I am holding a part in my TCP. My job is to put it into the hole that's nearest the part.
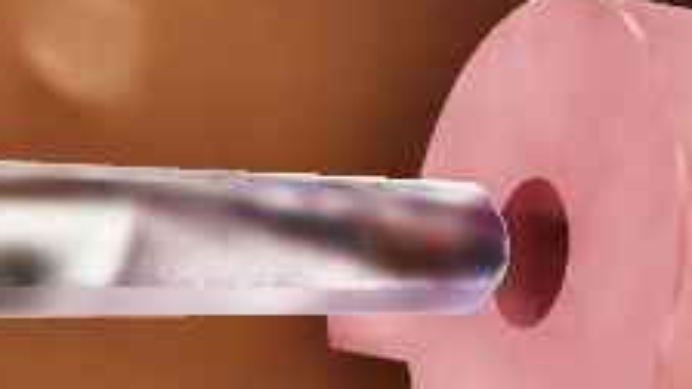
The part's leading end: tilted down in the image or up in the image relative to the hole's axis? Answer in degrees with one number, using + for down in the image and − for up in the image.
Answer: -5
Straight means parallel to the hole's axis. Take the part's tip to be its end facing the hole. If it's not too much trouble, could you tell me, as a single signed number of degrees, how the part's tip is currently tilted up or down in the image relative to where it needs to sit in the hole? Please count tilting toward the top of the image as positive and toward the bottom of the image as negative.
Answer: +5°
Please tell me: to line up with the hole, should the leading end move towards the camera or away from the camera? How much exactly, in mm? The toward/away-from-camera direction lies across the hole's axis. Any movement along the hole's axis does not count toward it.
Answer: 3.8 mm away
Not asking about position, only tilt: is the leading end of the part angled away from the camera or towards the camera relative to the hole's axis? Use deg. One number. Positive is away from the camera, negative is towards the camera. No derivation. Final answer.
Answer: 1
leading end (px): (488, 248)
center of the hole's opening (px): (528, 253)
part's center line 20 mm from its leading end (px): (307, 244)
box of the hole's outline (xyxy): [490, 177, 569, 329]
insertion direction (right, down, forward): [0.85, 0.13, 0.52]
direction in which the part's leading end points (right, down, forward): [0.84, 0.04, 0.53]
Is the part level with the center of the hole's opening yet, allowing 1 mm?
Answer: no
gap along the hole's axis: 6.9 mm
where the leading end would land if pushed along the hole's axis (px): (547, 255)
